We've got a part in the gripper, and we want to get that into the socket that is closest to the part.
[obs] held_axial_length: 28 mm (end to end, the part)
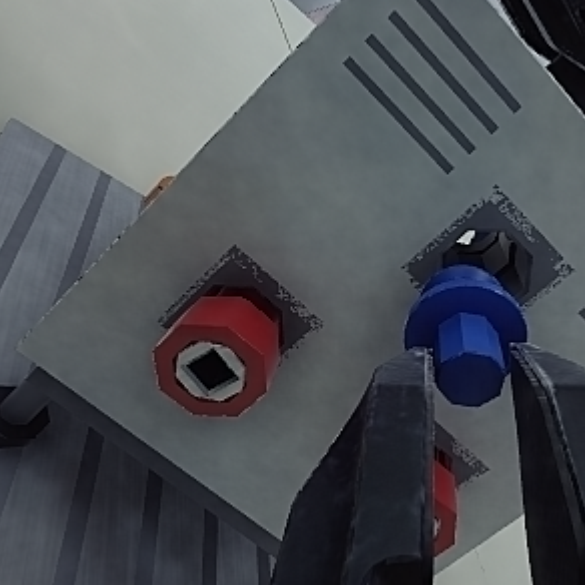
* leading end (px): [460, 300]
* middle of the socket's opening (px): [483, 272]
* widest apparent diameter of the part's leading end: 81 px
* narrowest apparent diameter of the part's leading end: 72 px
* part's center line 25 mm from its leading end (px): [469, 370]
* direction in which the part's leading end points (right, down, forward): [0.00, -0.38, 0.92]
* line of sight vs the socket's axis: 24.6°
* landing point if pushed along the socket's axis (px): [458, 284]

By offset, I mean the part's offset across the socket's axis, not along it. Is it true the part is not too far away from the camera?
No

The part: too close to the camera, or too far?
Too far

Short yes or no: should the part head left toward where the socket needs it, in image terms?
No

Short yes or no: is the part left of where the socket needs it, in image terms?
Yes
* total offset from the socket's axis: 6.3 mm
